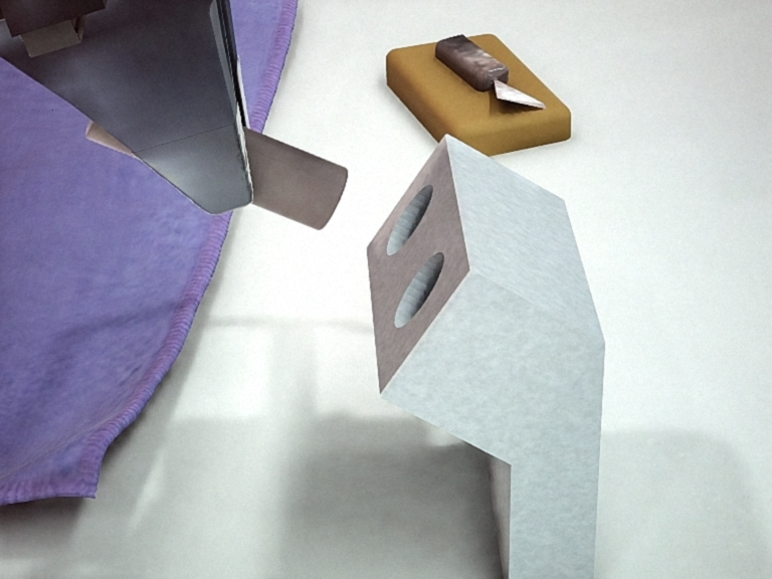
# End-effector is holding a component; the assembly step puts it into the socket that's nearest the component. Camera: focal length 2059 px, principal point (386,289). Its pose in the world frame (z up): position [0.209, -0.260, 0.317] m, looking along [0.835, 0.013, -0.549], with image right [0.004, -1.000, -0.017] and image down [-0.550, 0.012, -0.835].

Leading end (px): (334,200)
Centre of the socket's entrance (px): (409,220)
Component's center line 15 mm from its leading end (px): (273,176)
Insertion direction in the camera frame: [0.84, 0.45, 0.29]
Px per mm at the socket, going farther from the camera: 1.2
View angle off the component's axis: 77.6 degrees
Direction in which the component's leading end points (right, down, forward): [0.90, 0.35, 0.25]
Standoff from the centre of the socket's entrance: 18.2 mm
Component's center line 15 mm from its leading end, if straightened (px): (277,169)
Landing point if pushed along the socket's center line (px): (401,236)
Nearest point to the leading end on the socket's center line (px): (342,183)

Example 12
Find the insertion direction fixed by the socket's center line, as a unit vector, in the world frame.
[0.00, -0.83, -0.55]

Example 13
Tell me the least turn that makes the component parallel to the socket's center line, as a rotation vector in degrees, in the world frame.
[7, 1, -1]

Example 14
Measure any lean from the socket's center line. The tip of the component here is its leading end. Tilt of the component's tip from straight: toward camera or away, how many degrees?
Toward, 2.1°

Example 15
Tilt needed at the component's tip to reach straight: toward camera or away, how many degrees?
Away, 2.1°

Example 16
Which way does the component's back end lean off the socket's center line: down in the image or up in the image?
Down

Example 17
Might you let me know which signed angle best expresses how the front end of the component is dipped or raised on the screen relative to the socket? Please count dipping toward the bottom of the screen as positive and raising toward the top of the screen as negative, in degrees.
-6.9°

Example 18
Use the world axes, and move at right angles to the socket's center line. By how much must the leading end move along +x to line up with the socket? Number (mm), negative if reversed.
2.6
